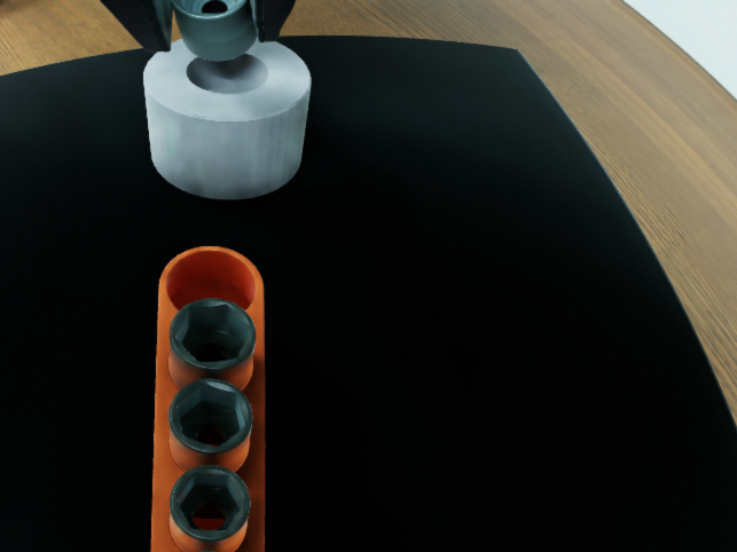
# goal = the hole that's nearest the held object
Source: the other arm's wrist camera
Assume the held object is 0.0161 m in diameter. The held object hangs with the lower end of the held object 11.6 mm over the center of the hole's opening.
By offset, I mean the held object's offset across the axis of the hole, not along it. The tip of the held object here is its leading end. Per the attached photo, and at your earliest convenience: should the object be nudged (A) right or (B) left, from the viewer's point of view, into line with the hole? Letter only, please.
A
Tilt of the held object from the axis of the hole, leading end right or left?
right
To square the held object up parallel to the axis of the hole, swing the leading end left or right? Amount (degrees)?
left, 6°
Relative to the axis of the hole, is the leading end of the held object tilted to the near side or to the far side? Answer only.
far side
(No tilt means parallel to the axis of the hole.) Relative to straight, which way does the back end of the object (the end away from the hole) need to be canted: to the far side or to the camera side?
Far side
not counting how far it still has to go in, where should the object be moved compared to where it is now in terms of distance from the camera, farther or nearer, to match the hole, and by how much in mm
farther, 0.7 mm
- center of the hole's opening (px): (227, 71)
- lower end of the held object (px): (219, 31)
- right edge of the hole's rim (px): (268, 72)
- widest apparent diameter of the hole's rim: 83 px
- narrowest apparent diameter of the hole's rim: 43 px
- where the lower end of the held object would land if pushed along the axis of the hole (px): (219, 72)
